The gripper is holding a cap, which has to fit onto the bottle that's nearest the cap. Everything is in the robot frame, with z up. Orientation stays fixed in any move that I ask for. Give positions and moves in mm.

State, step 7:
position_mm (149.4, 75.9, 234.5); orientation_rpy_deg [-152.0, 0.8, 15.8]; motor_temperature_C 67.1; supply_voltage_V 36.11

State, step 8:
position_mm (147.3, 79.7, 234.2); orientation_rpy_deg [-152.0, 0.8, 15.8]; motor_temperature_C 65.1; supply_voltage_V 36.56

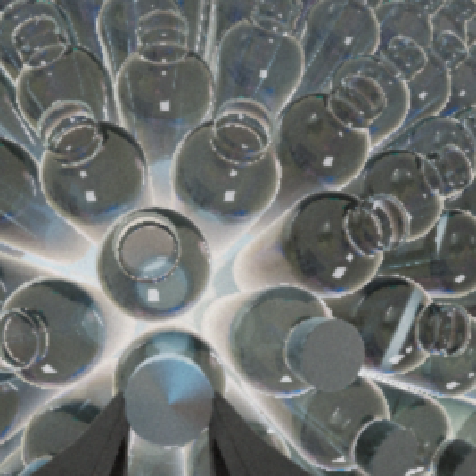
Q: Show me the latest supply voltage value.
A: 36.56 V
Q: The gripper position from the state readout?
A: (147.3, 79.7, 234.2)
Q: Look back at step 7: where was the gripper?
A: (149.4, 75.9, 234.5)
